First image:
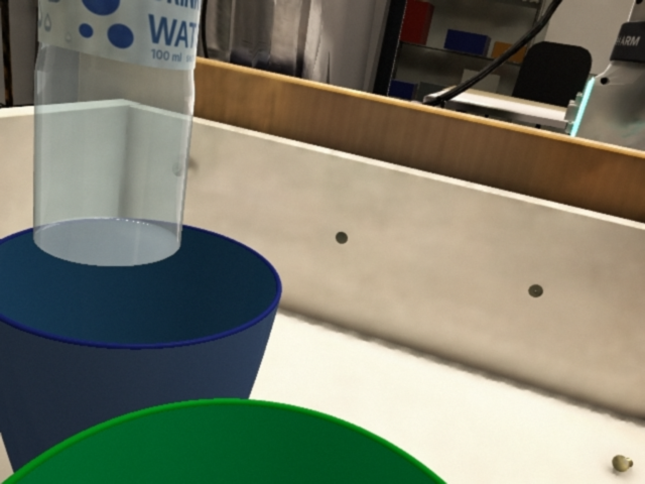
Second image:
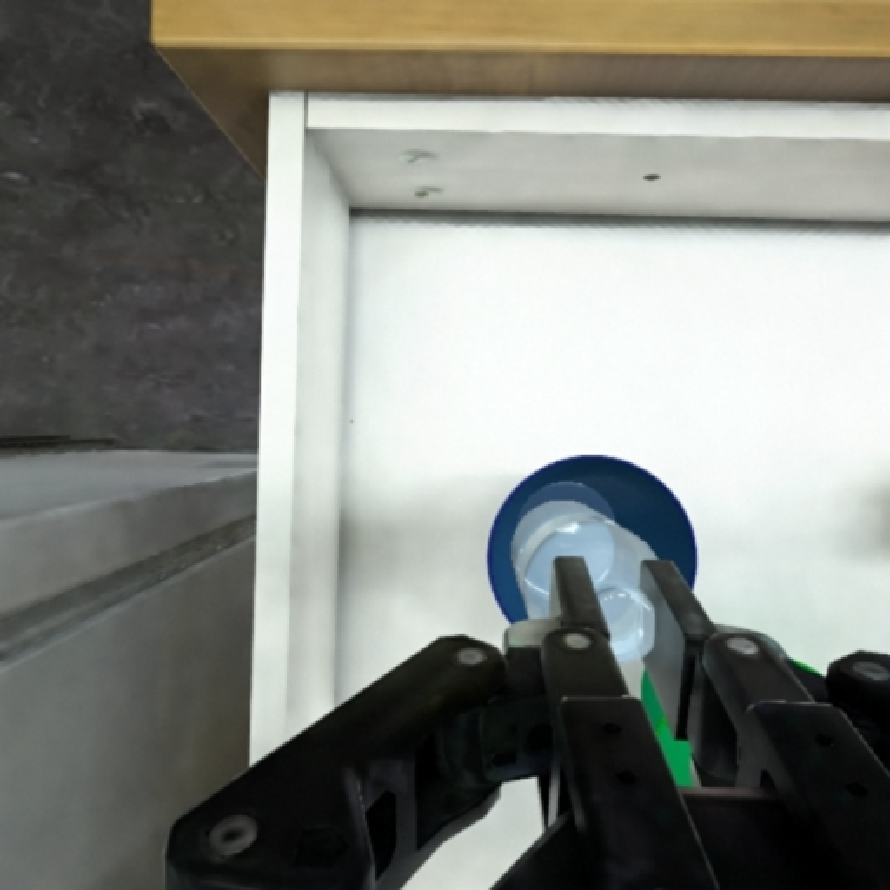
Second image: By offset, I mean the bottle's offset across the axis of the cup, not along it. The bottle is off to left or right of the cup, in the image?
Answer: Left
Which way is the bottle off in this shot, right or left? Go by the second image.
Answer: It's off to the left.
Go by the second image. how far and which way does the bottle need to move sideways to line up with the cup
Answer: 11.4 mm right
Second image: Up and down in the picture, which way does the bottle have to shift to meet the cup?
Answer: Down
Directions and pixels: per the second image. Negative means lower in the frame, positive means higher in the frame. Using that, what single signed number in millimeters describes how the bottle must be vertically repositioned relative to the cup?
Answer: -3.7 mm
